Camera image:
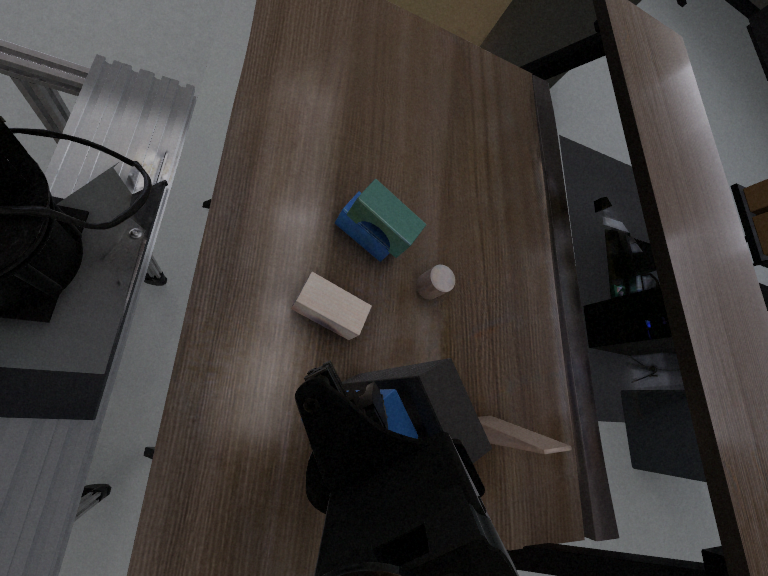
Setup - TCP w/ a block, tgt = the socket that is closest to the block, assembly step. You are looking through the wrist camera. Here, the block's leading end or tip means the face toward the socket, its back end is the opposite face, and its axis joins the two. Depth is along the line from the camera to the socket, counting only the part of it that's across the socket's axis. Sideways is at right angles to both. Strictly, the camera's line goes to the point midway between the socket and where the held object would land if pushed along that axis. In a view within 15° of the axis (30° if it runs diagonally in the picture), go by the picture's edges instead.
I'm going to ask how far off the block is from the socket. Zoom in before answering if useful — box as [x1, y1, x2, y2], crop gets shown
[320, 330, 480, 490]
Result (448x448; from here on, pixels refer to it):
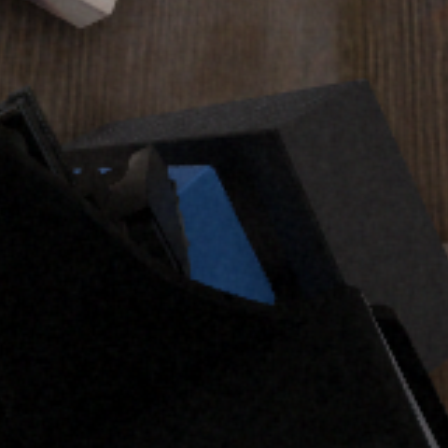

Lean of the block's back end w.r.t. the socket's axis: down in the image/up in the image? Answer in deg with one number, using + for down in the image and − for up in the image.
10

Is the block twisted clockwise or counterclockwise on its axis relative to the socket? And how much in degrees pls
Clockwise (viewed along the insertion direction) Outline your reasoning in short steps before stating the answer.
Across its leading end, its midline runs from [120, 165] to [180, 288]
Matched to the socket, that would run from [115, 166] to [185, 288]
So it's rolled about 7° clockwise
Answer: clockwise, 7°

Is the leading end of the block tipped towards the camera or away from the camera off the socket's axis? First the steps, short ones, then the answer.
If it were straight, the block would be seen about 72° from end-on
It's seen about 62° from end-on
Its back end leans 72 - 62 = 10° towards the camera, so its leading end points away from the camera
Answer: away

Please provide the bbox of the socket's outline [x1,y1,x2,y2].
[133, 170, 321, 335]

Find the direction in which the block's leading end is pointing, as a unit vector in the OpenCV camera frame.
[0.67, -0.36, 0.65]

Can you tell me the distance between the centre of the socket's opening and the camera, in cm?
22.4 cm

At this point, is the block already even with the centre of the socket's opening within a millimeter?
no

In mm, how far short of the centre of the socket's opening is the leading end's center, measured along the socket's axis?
11.9 mm

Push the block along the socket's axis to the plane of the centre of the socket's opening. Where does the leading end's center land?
[196, 201]

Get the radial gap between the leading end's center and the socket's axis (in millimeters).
9.5 mm
